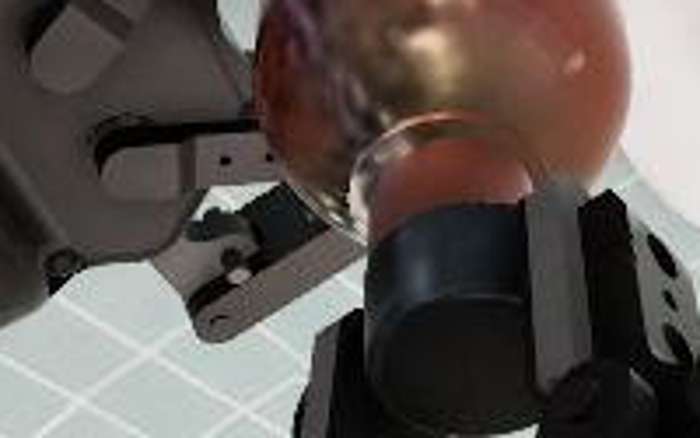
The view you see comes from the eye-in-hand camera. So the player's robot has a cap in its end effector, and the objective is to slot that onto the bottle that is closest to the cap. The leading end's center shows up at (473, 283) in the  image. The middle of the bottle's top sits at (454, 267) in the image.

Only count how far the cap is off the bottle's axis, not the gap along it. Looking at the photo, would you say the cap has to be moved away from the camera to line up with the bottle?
Yes

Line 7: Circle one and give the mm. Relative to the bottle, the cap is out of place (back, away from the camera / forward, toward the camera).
Forward, toward the camera, 3 mm
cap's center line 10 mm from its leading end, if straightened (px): (477, 335)
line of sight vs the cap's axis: 45°
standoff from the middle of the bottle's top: 6 mm

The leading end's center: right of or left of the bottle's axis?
right

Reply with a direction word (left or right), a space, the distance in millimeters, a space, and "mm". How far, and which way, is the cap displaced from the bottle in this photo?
right 3 mm
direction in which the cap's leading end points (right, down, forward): [-0.07, -0.74, 0.67]
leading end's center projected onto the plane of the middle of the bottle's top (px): (471, 251)
